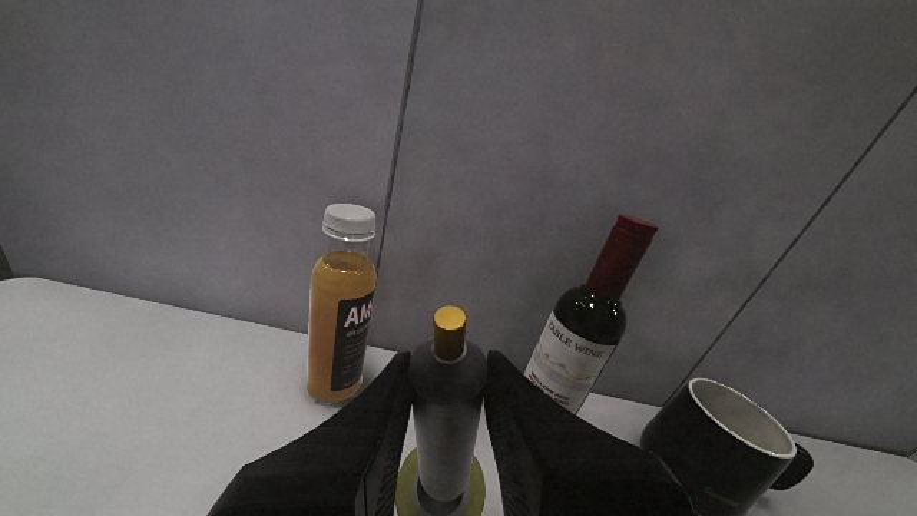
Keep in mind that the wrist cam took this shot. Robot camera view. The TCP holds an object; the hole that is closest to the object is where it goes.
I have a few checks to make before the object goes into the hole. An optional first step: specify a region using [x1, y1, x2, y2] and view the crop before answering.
[350, 316, 550, 516]
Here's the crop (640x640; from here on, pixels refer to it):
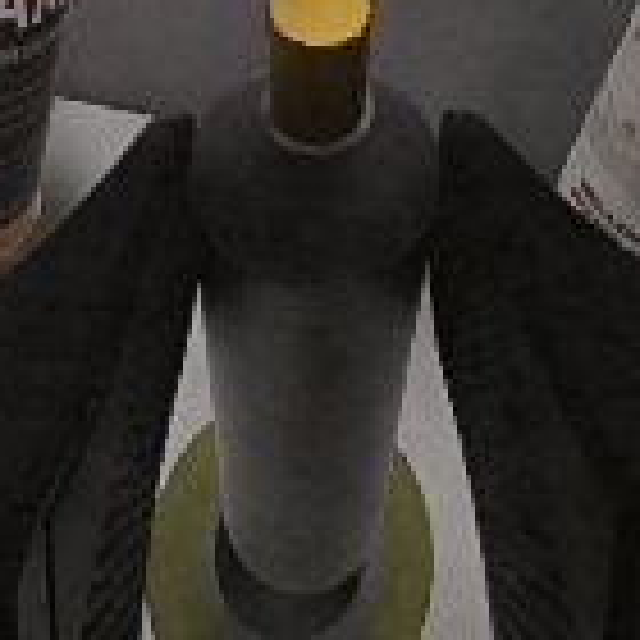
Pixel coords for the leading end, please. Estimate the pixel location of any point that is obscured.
[304, 494]
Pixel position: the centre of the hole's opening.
[290, 544]
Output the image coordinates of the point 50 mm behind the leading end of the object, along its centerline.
[308, 362]
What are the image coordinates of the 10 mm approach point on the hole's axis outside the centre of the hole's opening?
[291, 527]
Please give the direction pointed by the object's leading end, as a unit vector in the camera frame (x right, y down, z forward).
[-0.04, 0.80, 0.59]
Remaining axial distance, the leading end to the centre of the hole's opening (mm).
Unclear when looking along the axis: roughly 19 to 43 mm. A look from the side would settle it.
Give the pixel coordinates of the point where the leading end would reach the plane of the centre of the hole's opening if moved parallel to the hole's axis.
[301, 542]
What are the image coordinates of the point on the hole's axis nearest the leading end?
[292, 497]
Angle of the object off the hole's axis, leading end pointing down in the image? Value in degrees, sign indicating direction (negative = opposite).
+1
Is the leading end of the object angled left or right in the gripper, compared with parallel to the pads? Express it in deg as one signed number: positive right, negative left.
0
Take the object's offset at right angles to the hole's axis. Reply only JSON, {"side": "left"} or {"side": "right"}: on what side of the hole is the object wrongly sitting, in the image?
{"side": "right"}
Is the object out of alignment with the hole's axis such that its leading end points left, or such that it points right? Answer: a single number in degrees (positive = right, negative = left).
+1
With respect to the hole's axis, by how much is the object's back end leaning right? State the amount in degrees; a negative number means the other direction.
-1
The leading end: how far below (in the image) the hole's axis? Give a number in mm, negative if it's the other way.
-0.4
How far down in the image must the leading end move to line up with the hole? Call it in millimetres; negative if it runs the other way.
+0.4
